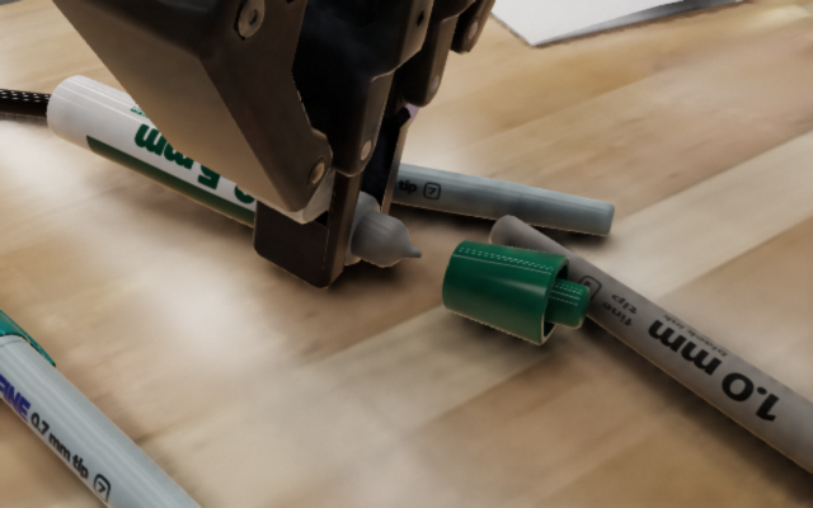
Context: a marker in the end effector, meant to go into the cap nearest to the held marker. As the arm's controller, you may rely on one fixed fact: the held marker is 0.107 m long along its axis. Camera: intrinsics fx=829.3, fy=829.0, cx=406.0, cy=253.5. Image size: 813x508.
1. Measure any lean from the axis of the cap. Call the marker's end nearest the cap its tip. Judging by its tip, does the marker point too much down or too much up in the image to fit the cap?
down

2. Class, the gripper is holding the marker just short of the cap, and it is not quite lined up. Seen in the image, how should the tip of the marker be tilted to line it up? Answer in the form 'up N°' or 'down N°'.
up 7°

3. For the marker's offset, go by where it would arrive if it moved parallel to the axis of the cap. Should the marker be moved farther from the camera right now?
No

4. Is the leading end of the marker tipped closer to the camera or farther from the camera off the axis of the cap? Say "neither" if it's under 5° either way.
neither

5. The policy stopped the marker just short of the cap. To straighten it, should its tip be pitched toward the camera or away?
Its tip should be pitched toward the camera.

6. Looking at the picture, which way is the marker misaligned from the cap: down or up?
Up

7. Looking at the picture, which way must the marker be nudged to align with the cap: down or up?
Down

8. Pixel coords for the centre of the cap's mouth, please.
(456, 274)

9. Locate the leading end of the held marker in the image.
(421, 256)

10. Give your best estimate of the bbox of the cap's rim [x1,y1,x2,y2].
[443, 243, 469, 305]

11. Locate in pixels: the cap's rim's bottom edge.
(447, 306)

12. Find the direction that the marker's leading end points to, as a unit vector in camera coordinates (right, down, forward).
[0.87, 0.38, -0.31]

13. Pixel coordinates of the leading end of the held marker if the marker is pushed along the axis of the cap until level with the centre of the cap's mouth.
(469, 269)

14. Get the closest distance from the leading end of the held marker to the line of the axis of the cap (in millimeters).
7.8 mm
